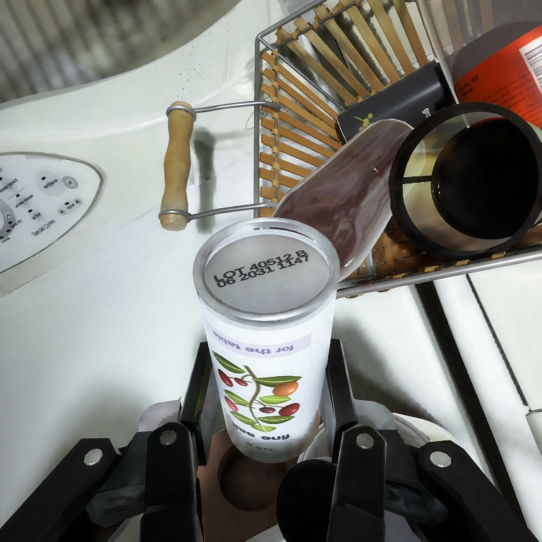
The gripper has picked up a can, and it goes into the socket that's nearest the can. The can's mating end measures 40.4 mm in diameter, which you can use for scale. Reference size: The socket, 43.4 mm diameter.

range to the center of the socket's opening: 28.8 cm
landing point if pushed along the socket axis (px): (273, 494)
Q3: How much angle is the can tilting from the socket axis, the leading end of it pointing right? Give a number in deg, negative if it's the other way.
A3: 1
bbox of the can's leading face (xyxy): [225, 373, 319, 462]
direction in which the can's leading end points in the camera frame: [0.02, 0.71, 0.70]
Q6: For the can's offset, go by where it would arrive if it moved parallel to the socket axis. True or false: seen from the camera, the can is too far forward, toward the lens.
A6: True
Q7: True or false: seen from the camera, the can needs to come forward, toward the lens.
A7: False
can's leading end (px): (272, 414)
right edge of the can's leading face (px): (319, 410)
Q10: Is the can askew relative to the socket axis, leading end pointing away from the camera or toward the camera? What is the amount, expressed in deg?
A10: 0°
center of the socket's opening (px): (252, 472)
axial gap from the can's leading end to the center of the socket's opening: 100.6 mm
